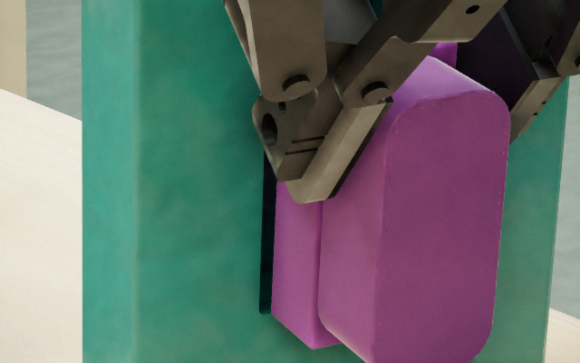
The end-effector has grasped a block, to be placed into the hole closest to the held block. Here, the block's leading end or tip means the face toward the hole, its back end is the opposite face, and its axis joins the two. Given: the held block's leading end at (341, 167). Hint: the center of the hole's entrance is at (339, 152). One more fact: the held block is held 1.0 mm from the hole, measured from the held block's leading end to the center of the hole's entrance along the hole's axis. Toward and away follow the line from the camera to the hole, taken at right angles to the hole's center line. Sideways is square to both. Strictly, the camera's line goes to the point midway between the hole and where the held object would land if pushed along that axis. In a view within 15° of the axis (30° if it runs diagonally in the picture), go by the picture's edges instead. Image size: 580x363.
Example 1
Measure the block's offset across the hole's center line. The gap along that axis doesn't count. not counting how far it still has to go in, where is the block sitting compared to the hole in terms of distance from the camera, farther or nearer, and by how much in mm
farther, 1.7 mm

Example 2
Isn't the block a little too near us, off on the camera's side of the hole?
No

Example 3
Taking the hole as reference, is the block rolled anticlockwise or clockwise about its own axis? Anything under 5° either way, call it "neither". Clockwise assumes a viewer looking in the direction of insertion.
neither

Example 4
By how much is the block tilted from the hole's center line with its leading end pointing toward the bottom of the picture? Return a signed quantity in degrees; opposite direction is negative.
-1

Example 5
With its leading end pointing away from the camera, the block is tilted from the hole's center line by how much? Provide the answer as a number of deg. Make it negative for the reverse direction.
-1

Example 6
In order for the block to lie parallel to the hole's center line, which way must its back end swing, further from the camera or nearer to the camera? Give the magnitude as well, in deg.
nearer, 1°
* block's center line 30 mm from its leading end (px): (416, 221)
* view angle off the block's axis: 37°
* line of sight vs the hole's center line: 36°
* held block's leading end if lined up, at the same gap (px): (341, 154)
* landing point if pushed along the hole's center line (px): (338, 165)
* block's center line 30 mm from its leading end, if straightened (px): (415, 218)
